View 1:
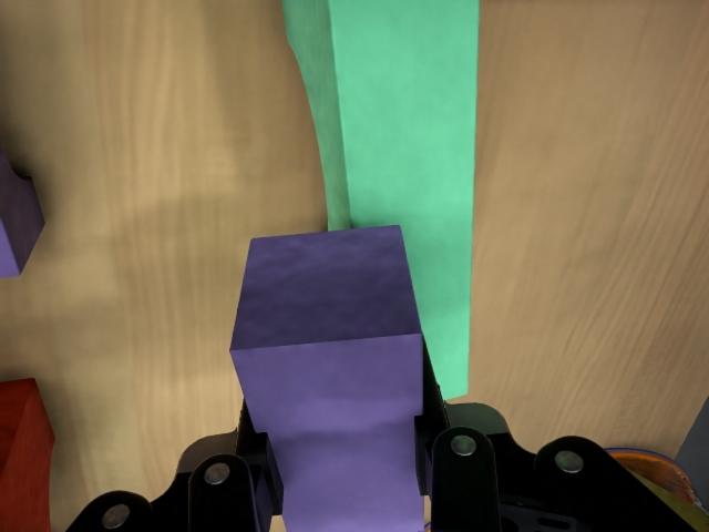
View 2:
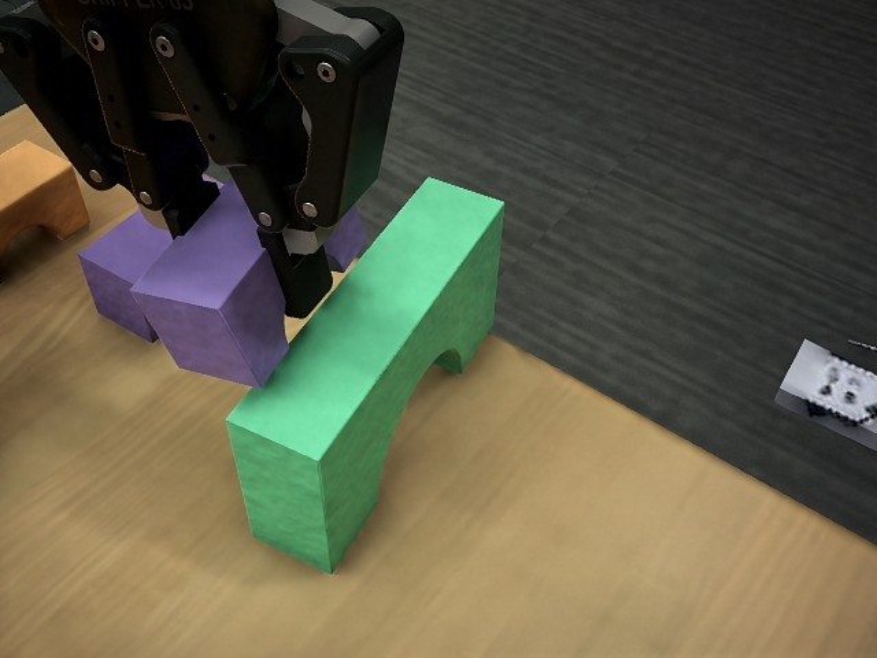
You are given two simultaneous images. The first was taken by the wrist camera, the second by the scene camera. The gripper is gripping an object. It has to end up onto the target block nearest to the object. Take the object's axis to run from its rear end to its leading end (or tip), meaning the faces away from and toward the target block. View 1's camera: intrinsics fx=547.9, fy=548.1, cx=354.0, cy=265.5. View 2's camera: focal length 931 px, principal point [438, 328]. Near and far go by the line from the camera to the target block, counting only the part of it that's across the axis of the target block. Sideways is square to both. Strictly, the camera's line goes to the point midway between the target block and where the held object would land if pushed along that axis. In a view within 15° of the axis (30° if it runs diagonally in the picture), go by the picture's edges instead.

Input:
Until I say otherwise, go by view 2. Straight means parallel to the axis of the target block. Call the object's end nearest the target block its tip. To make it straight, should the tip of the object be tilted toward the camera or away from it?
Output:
The tip should be tilted 3° away from the camera.
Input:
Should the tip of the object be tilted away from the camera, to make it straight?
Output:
Yes
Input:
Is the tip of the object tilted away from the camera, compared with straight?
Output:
No
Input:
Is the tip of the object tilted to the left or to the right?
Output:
The tip is tilted to the right.
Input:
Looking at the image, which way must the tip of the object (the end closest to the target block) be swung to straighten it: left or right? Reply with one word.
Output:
left
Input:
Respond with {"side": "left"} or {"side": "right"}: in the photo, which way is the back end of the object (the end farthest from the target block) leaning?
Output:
{"side": "left"}
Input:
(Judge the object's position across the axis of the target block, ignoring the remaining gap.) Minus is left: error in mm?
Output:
-38 mm
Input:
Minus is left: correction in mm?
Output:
38 mm
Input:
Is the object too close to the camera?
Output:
Yes.
